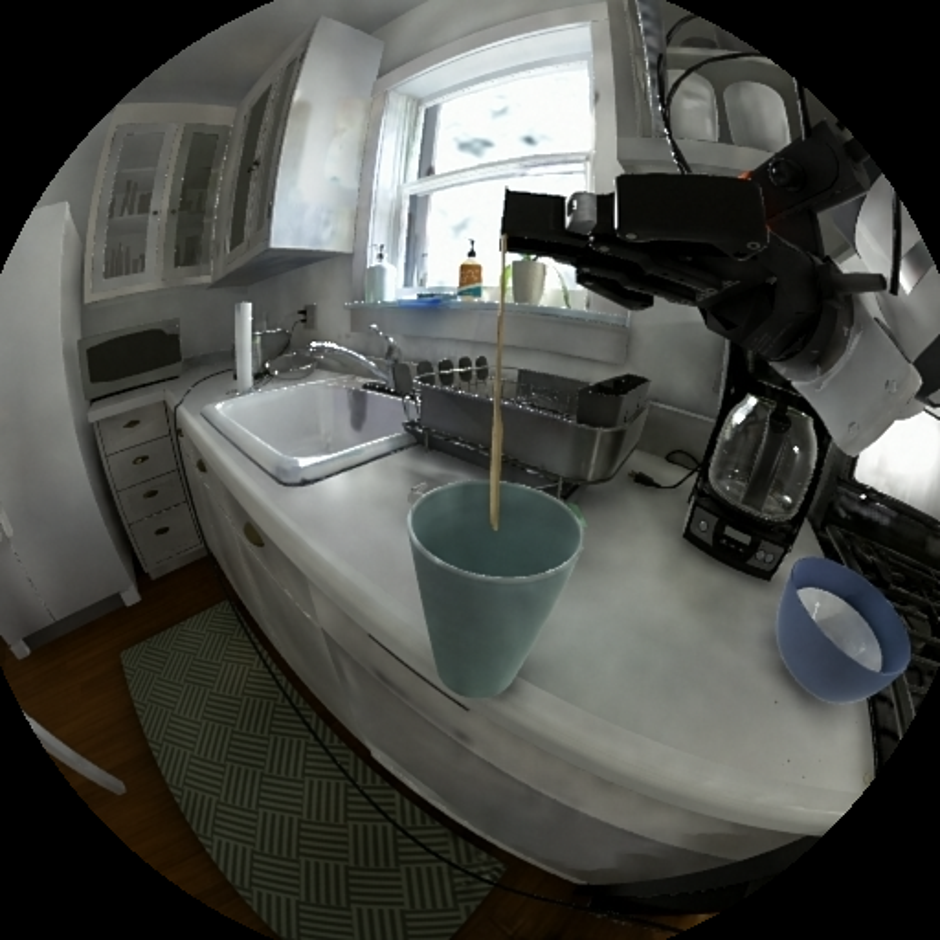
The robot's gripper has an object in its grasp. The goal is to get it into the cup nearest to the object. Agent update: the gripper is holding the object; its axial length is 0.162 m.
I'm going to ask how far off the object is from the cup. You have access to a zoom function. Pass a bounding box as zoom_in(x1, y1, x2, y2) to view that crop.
zoom_in(340, 320, 710, 690)
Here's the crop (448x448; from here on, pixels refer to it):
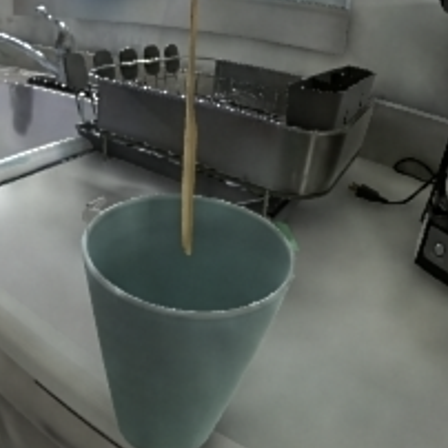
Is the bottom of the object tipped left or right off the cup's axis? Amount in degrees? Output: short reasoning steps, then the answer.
Bottom at (185, 243)
50 mm back along its center line: (193, 111)
If it were straight, that would be at (200, 117)
The difference has a component of 8.3 px left
At about 2.87 px/mm, that's 8.3 / 2.87 = 2.9 mm
Its rear end leans asin(2.9 / 50) = 3° that way, so its bottom points right
=> right, 3°
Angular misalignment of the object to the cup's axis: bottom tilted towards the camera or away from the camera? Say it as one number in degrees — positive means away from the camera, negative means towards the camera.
-13
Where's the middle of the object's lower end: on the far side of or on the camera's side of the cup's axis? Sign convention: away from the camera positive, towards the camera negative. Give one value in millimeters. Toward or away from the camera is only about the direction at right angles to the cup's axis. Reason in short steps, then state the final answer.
Bottom at (185, 243), cup at (190, 241)
Gap along the axis ≈ 4.6 mm
Pushed straight in, it lands at (184, 253)
Its miss has a component of 12.3 px towards the camera
Scale that way ≈ 1.37 px/mm
Offset = 12.3 / 1.37 = 9.0 mm
=> -9.0
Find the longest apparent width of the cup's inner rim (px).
205 px
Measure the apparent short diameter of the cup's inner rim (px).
113 px
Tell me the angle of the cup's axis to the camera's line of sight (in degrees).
58°
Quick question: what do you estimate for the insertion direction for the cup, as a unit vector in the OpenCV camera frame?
[-0.07, 0.91, 0.42]
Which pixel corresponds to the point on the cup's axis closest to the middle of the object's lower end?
(191, 232)
